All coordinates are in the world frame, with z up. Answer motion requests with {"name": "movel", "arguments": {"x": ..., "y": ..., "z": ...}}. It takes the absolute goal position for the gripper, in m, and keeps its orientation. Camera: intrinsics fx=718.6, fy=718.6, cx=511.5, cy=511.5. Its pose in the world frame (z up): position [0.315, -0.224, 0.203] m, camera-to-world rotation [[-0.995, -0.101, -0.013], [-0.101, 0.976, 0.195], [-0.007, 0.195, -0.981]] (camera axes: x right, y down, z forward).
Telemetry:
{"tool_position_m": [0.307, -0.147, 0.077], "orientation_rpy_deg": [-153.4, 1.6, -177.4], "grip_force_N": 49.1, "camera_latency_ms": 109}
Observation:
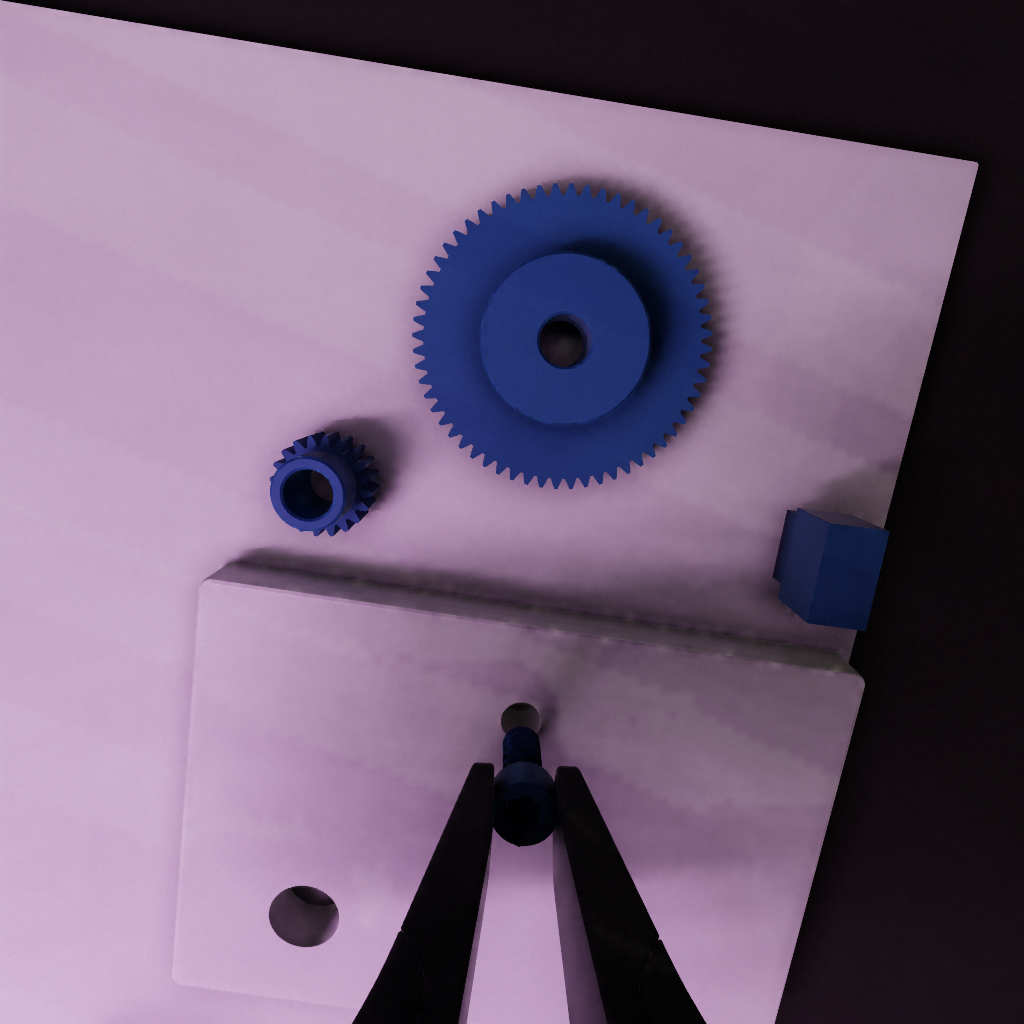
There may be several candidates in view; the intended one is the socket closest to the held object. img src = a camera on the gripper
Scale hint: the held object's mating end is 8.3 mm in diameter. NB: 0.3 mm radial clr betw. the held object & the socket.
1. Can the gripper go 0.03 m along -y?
{"name": "movel", "arguments": {"x": 0.307, "y": -0.177, "z": 0.077}}
